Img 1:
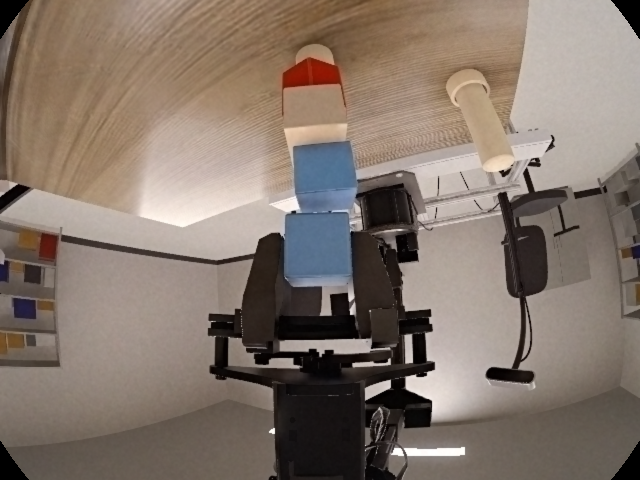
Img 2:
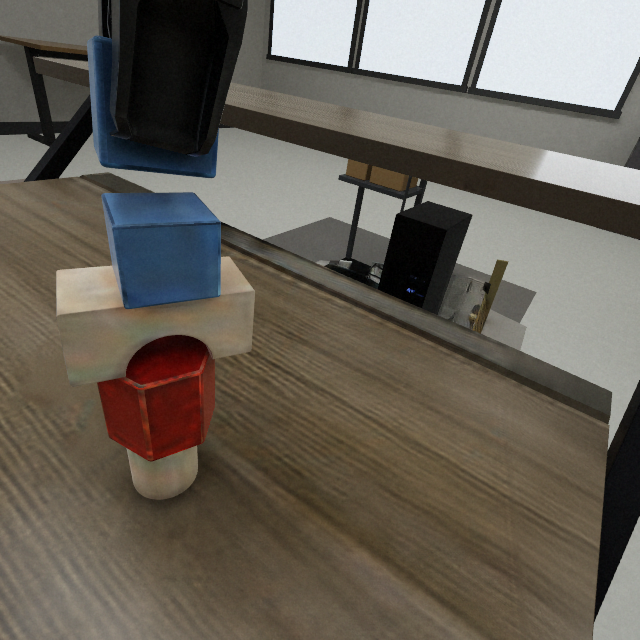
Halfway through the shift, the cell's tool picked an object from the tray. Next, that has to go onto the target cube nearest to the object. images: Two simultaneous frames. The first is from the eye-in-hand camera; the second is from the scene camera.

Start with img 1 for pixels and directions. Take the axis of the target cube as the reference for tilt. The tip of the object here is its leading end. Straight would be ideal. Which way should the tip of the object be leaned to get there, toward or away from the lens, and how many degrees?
Toward the lens, 5°

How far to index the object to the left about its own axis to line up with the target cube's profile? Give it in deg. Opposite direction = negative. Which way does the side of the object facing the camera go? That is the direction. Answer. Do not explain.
2

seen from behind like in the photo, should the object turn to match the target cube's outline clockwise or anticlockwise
anticlockwise

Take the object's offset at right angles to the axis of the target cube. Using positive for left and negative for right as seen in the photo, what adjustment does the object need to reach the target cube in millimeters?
-5.7 mm

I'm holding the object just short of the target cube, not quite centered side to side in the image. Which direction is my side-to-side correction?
Rightward.

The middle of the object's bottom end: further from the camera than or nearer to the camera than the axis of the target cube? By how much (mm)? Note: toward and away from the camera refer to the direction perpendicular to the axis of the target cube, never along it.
nearer, 0.3 mm

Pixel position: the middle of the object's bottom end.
(317, 224)

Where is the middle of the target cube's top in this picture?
(326, 202)

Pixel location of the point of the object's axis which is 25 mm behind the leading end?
(318, 273)

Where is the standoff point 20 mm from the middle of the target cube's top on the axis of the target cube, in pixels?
(330, 240)

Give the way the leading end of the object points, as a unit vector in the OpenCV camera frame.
[-0.02, -0.95, 0.30]

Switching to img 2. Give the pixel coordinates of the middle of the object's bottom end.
(153, 164)

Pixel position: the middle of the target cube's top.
(159, 206)

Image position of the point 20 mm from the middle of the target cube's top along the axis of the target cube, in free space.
(153, 136)

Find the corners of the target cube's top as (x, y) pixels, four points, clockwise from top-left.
(100, 192), (196, 191), (222, 221), (111, 226)

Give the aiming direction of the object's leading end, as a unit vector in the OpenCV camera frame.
[-0.19, 0.87, 0.45]

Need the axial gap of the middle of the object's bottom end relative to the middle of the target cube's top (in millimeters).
11.2 mm

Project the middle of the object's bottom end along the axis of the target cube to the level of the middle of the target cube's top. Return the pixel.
(156, 200)

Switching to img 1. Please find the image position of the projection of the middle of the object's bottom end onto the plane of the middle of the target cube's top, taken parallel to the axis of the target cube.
(315, 203)

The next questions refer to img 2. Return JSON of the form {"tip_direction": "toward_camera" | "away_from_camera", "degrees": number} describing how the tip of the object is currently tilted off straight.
{"tip_direction": "toward_camera", "degrees": 4}

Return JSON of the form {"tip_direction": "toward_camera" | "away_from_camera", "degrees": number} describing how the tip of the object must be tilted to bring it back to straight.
{"tip_direction": "away_from_camera", "degrees": 4}

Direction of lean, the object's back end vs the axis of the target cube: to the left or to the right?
right
